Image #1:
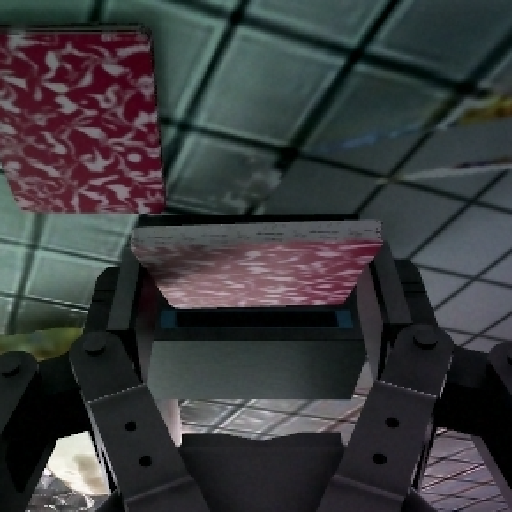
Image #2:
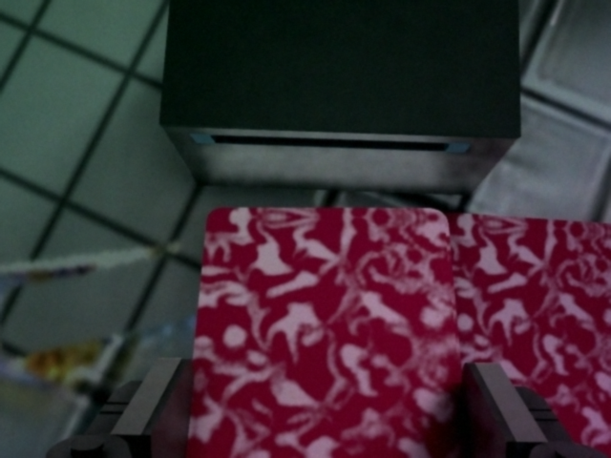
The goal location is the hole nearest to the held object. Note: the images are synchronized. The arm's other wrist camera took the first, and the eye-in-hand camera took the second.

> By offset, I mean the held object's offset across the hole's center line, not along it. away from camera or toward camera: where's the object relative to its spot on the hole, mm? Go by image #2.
toward camera, 2.1 mm
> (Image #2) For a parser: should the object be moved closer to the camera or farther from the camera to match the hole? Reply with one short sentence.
It should be moved farther from the camera.
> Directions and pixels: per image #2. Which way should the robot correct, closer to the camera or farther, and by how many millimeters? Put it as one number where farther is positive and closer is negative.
+2.1 mm
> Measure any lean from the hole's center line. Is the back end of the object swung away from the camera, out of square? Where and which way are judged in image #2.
No
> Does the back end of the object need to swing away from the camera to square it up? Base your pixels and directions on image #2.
Yes
